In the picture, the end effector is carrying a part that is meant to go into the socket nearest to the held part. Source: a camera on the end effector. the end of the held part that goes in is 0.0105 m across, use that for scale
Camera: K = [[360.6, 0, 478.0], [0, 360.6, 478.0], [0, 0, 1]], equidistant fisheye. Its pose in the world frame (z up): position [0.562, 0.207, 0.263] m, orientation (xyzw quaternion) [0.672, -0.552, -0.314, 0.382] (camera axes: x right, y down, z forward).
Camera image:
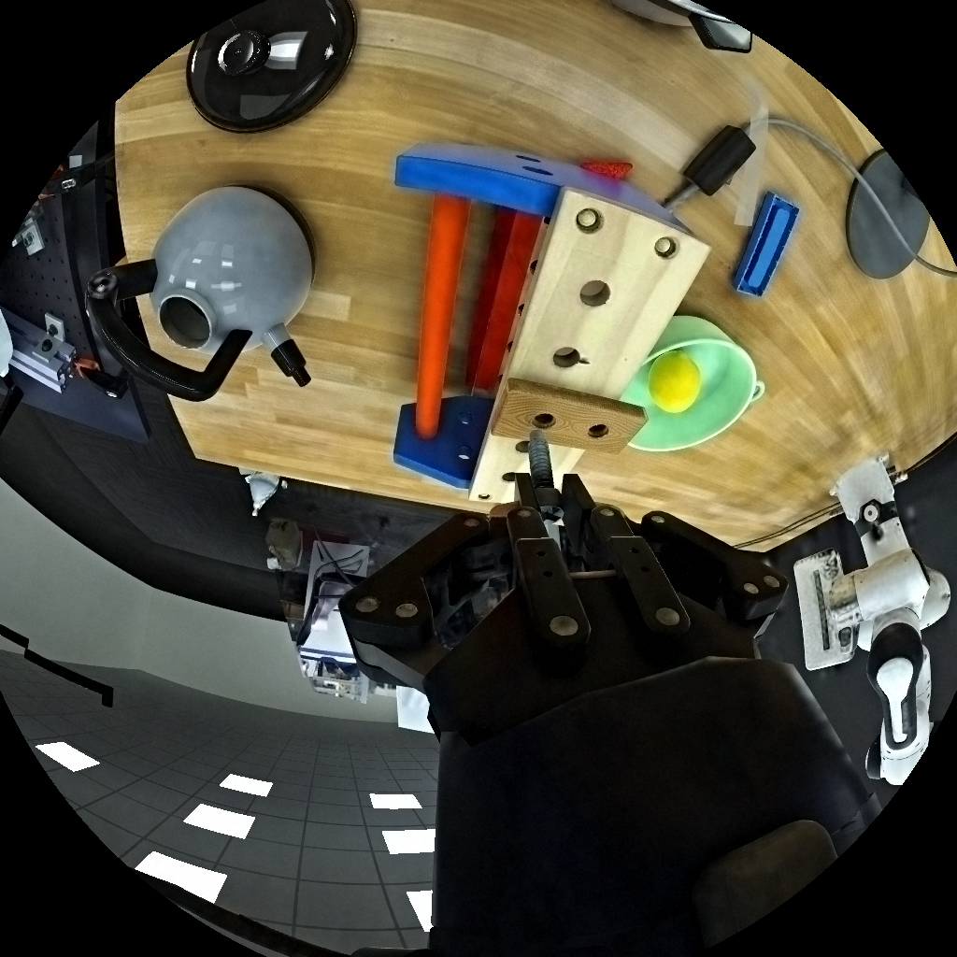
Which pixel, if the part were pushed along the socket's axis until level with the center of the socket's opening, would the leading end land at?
(534, 420)
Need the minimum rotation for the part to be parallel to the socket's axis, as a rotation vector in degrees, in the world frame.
[2, -6, 0]
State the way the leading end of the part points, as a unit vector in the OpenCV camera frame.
[0.01, -0.80, 0.60]
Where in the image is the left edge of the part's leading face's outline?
(529, 435)
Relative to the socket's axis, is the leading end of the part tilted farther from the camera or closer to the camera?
Farther
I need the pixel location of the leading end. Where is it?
(536, 434)
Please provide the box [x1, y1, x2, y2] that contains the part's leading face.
[529, 429, 544, 439]
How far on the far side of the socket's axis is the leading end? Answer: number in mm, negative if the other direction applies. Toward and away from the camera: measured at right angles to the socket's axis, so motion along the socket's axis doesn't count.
-2.1
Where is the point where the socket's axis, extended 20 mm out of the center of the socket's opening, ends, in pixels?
(547, 450)
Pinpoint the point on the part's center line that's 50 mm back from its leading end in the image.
(545, 511)
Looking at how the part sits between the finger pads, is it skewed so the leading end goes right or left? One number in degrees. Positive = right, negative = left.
0.1
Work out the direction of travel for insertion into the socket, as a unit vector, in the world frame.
[0.00, 0.00, -1.00]
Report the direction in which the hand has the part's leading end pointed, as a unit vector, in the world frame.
[-0.11, -0.03, -0.99]
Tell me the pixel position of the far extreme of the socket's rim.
(544, 428)
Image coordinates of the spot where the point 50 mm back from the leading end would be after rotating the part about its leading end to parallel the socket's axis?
(545, 517)
